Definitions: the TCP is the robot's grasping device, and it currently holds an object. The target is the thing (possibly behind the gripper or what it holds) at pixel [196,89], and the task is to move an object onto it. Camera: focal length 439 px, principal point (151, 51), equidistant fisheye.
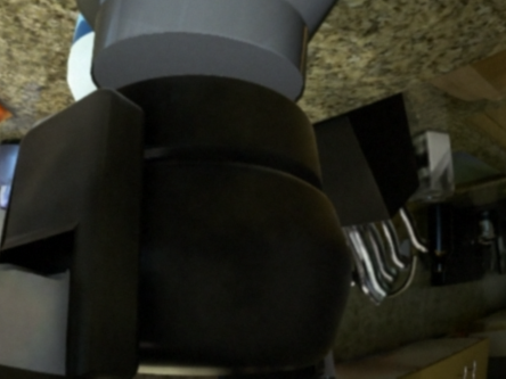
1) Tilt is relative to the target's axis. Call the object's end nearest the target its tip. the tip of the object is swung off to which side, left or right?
left
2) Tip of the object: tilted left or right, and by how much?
Left by 4°
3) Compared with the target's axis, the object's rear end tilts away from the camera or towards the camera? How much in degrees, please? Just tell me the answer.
Towards, 14 degrees
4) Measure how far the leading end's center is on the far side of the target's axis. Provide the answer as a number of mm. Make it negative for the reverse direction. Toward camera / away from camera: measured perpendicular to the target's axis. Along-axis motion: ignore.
+6
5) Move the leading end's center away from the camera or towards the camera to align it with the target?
Towards
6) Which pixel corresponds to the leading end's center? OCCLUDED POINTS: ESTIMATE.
(193, 149)
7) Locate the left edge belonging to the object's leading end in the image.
(75, 143)
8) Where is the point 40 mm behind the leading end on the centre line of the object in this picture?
(188, 357)
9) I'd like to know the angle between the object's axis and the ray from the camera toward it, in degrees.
59 degrees
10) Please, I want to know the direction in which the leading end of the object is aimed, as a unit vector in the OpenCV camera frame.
[0.06, -0.72, 0.69]
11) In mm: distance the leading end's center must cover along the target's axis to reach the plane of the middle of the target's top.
10 mm
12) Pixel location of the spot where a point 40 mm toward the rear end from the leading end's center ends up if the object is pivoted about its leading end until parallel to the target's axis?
(169, 353)
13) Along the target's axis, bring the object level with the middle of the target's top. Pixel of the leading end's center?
(198, 102)
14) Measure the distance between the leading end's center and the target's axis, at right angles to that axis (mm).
6 mm
